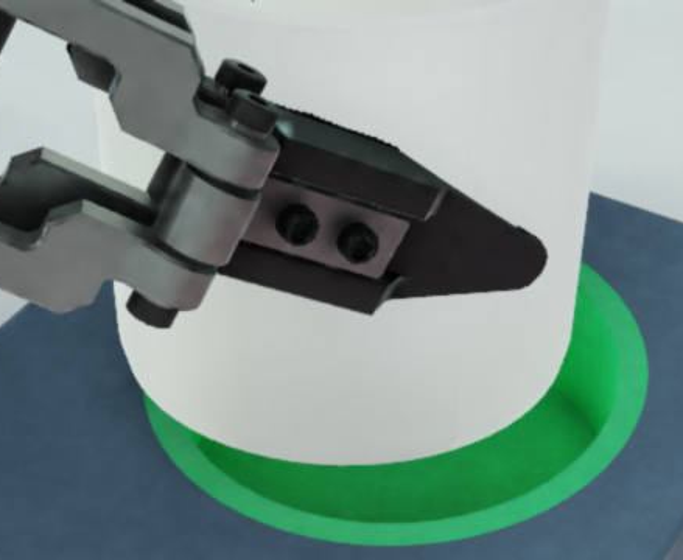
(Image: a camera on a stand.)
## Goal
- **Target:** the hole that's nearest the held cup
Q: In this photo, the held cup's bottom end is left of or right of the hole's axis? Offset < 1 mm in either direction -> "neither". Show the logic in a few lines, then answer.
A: Bottom at [346, 335], hole at [395, 360]
Gap along the axis ≈ 11.5 mm
Pushed straight in, it lands at [348, 385]
Its miss has a component of 48.1 px left
Scale that way ≈ 5.7 px/mm
Offset = 48.1 / 5.7 = 8.4 mm
Answer: left
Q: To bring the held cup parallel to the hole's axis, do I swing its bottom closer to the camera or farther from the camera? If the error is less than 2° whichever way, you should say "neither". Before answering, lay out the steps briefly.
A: If it were straight, the held cup would be seen about 49° from end-on
It's seen about 56° from end-on
Its tail end leans 56 - 49 = 7° farther from the camera, so its bottom points closer to the camera
Answer: farther
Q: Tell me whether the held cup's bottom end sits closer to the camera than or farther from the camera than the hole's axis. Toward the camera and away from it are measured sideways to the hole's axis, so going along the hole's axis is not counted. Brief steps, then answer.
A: Bottom at [346, 335], hole at [395, 360]
Gap along the axis ≈ 11.5 mm
Pushed straight in, it lands at [348, 385]
Its miss has a component of 23.0 px closer to the camera
Scale that way ≈ 3.79 px/mm
Offset = 23.0 / 3.79 = 6.1 mm
Answer: closer
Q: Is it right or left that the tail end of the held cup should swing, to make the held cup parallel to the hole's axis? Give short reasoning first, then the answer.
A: Bottom at [346, 335]
50 mm back along its center line: [349, 71]
If it were straight, that would be at [334, 89]
The difference has a component of 15.0 px right
At about 6.44 px/mm, that's 15.0 / 6.44 = 2.3 mm
Its tail end leans asin(2.3 / 50) = 3° that way, so its bottom points left
Answer: left
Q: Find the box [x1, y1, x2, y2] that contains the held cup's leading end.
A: [125, 224, 564, 469]
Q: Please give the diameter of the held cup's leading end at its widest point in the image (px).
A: 439
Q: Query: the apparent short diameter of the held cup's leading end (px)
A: 246
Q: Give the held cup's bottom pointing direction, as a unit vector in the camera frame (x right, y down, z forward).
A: [-0.04, 0.84, 0.54]
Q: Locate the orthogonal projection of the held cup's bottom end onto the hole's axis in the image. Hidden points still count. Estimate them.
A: [394, 310]
